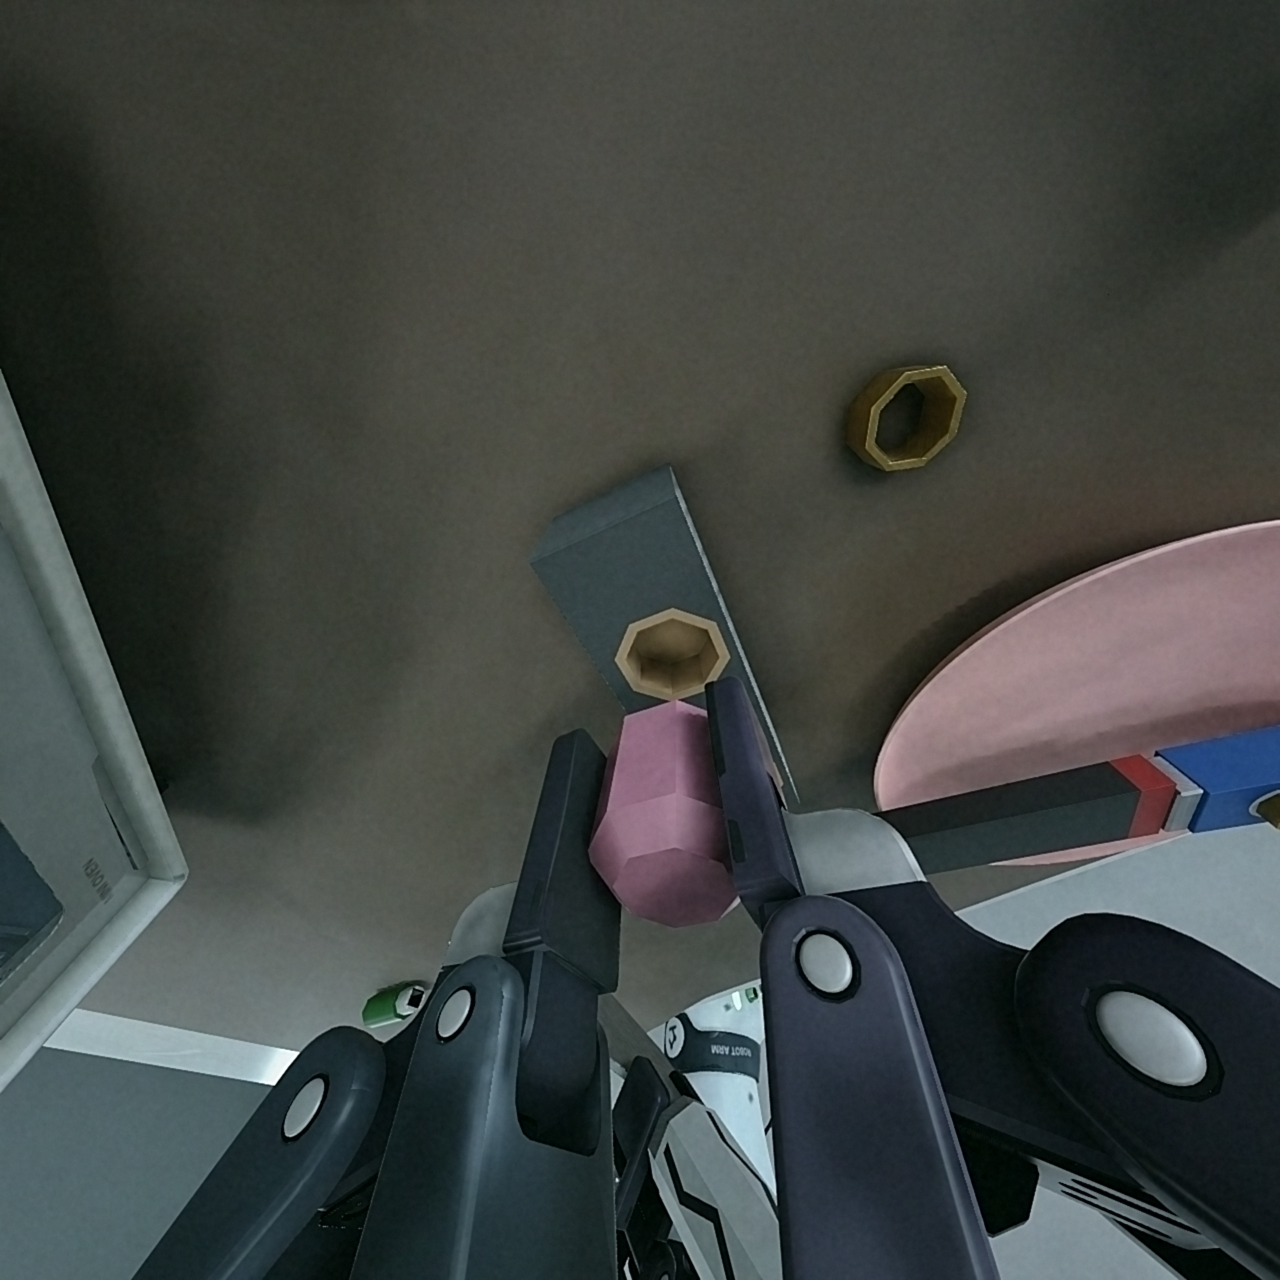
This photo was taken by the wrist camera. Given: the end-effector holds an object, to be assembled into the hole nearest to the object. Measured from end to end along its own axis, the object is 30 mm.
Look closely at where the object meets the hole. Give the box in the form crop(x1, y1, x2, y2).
crop(340, 420, 940, 1020)
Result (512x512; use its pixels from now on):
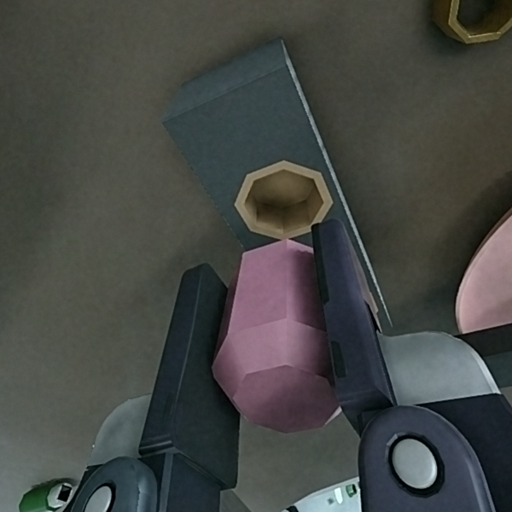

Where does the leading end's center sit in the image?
(286, 287)

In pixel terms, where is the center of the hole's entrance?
(283, 203)

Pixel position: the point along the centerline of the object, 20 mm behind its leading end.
(286, 353)

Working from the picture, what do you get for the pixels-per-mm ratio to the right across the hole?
2.5

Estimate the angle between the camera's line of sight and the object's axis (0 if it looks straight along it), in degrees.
41

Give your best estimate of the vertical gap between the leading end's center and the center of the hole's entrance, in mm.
50.2

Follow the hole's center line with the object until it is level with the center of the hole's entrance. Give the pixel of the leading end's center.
(278, 182)

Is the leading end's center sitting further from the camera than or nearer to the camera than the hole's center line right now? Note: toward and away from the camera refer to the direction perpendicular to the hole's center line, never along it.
Nearer

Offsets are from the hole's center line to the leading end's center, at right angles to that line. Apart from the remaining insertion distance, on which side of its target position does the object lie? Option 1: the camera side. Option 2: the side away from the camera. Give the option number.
1

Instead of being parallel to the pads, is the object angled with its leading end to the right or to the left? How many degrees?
0°

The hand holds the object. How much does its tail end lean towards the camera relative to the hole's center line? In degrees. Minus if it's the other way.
9

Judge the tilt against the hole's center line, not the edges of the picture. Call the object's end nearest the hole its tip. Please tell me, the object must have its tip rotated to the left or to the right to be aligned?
To the left.

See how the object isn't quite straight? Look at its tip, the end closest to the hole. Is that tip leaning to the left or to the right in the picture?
Right
